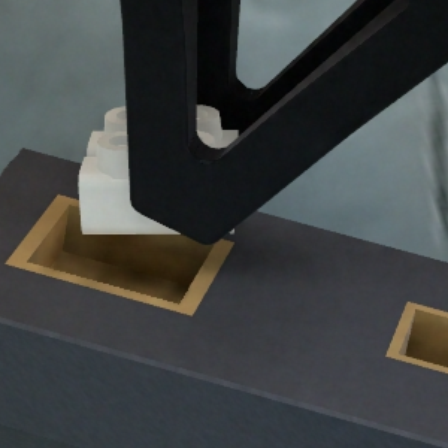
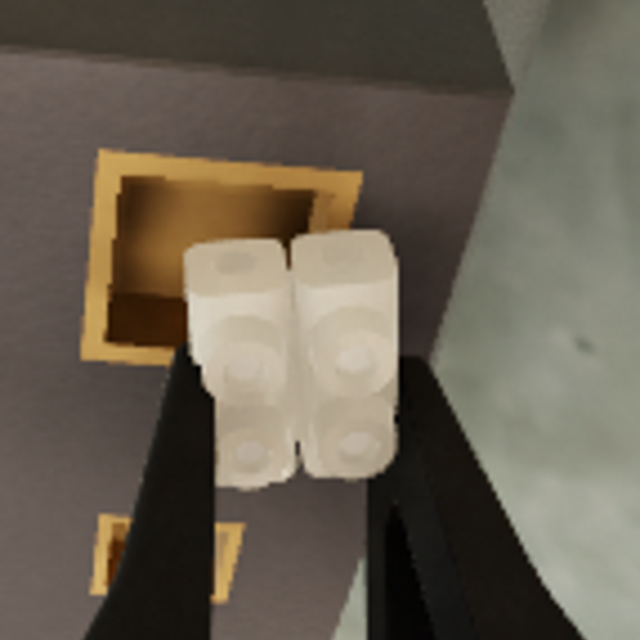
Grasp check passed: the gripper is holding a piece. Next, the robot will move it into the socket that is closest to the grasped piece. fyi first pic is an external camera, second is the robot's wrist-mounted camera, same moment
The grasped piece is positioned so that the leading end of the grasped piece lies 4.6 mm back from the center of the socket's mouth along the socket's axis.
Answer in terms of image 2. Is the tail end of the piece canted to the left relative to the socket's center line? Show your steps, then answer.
Leading end at (289, 331)
10 mm back along its center line: (298, 386)
If it were straight, that would be at (294, 401)
The difference has a component of 3.8 px to the right
At about 9.89 px/mm, that's 3.8 / 9.89 = 0.4 mm
Its tail end leans asin(0.4 / 10) = 2° that way, so its leading end points to the left
Answer: no
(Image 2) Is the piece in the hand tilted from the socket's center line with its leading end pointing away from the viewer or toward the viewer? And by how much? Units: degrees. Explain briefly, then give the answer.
If it were straight, the piece would be seen about 46° from end-on
It's seen about 34° from end-on
Its tail end leans 46 - 34 = 12° toward the viewer, so its leading end points away from the viewer
Answer: away, 12°
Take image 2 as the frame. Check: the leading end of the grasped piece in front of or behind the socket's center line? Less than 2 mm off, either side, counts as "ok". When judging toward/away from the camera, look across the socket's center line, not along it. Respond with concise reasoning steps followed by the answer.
Image 2: leading end at (289, 331), socket at (213, 272)
Image 1: leading end at (163, 211), socket at (122, 252)
Let g be the gap along the axis, d the offset away from image 2's camera, and s the offset to the right in image 2
s ≈ 7.8 mm
In image 2 it looks 6.6 mm out along the axis: 0.68 g + 0.73 d - 0.03 s = 6.6
In image 1 it looks 5.3 mm across the axis (right is positive): 1.0 d + 0.03 s = 5.3
Solving: g = 4.6 mm, d = 5.1 mm
Answer: behind
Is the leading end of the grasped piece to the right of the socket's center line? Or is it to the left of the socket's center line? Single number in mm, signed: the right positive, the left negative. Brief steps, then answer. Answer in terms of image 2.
Leading end at (289, 331), socket at (213, 272)
Gap along the axis ≈ 4.6 mm
Pushed straight in, it lands at (286, 302)
Its miss has a component of 71.6 px to the right
Scale that way ≈ 9.22 px/mm
Offset = 71.6 / 9.22 = 7.8 mm
Answer: 7.8
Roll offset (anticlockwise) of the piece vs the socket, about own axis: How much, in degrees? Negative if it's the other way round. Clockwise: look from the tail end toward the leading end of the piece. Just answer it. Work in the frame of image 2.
10
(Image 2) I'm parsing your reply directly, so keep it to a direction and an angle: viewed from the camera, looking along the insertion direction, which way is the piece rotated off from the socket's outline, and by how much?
counterclockwise 10°
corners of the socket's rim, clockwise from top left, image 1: (69, 204), (214, 244), (179, 304), (26, 261)
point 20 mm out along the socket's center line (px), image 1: (142, 139)
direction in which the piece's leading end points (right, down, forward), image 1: [0.04, 0.90, 0.43]
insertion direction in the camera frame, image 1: [-0.17, 0.87, 0.47]
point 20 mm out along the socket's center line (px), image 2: (216, 414)
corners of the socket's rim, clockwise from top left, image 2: (120, 173), (334, 192), (296, 358), (103, 344)
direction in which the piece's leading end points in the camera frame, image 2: [-0.04, -0.36, 0.93]
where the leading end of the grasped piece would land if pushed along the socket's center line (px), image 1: (158, 236)
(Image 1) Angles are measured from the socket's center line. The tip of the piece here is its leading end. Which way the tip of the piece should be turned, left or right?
It should be turned to the left.
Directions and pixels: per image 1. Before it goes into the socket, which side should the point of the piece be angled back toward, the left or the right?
It should be angled back toward the left.
